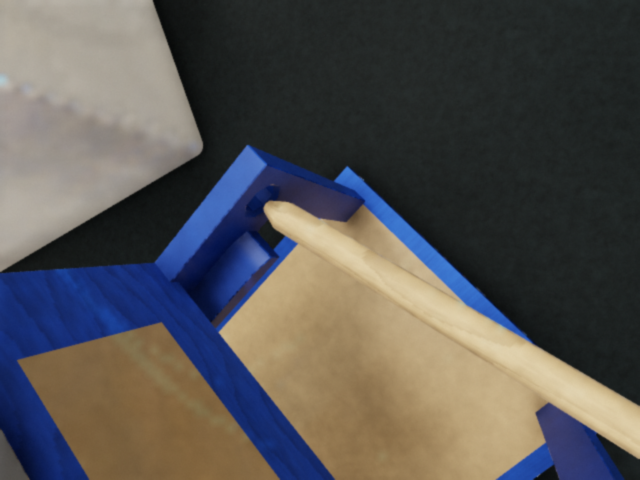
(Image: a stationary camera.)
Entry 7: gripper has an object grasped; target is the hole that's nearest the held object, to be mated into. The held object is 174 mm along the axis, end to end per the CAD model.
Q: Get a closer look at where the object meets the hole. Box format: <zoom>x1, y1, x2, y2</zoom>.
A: <zoom>220, 160, 360, 300</zoom>
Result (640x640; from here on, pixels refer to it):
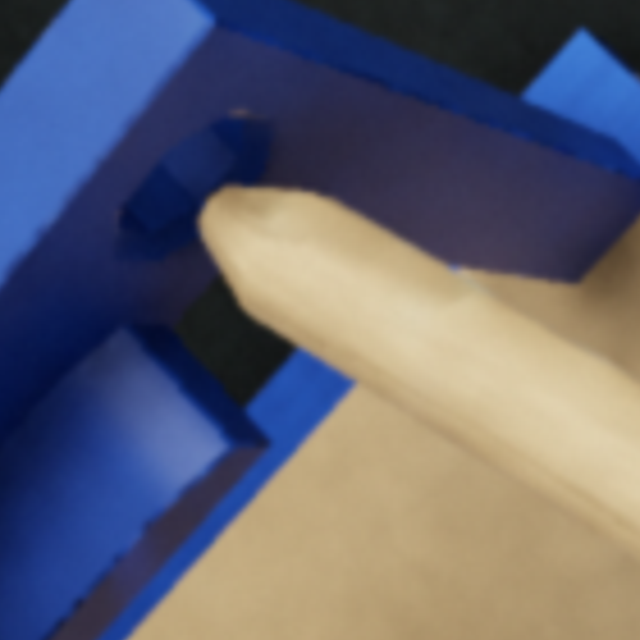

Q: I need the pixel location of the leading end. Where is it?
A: [216, 210]

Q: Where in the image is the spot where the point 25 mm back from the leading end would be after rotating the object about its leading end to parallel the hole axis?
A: [495, 506]

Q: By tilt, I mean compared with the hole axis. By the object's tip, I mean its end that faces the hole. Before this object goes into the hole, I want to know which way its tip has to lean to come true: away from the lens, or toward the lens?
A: Toward the lens

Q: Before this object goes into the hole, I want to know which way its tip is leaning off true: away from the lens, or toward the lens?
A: Away from the lens

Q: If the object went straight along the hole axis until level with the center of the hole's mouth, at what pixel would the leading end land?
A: [195, 188]

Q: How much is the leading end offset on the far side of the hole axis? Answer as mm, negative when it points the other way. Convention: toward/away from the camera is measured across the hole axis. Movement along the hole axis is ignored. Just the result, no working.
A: 0.3

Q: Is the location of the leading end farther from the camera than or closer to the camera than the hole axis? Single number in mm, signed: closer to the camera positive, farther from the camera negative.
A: -0.3

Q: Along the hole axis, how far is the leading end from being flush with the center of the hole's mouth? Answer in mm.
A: 2.0 mm

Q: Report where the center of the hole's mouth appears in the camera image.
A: [193, 187]

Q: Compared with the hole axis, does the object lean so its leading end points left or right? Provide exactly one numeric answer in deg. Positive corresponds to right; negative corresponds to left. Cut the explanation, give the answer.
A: -13

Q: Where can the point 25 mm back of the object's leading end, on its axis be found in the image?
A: [548, 412]
